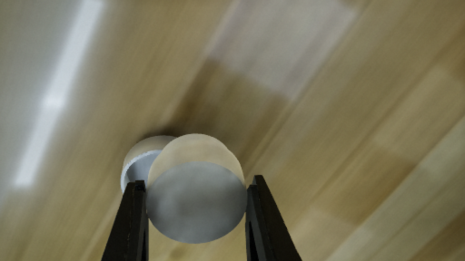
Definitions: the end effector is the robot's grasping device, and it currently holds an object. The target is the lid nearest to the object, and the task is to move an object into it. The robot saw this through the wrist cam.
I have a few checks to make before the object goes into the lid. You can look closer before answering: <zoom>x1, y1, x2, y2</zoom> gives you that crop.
<zoom>60, 41, 280, 261</zoom>
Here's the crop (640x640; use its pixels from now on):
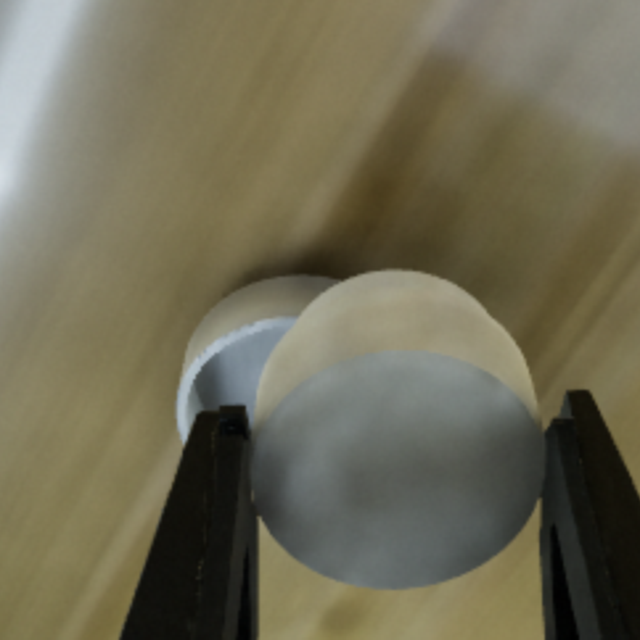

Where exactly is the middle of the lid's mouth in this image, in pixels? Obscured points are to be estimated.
(300, 416)

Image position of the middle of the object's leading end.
(394, 368)

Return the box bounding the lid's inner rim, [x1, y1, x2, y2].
[185, 325, 412, 499]

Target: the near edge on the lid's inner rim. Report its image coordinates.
(298, 324)

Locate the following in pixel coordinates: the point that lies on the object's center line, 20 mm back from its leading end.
(398, 457)

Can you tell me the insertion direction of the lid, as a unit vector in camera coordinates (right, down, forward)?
[-0.11, -0.53, 0.84]

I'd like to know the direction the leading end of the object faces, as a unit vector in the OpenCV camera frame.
[-0.11, -0.43, 0.89]

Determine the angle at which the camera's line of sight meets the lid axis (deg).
39°

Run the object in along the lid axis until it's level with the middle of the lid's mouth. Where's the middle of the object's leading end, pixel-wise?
(393, 345)

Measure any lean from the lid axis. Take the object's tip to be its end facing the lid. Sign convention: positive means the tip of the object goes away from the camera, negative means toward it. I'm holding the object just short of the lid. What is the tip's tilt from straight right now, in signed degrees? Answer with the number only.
6

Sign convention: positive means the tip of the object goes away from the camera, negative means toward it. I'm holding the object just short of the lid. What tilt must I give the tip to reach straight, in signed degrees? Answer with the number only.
-6

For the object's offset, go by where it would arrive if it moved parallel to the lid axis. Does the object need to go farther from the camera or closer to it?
Farther from the camera, by 12 mm.
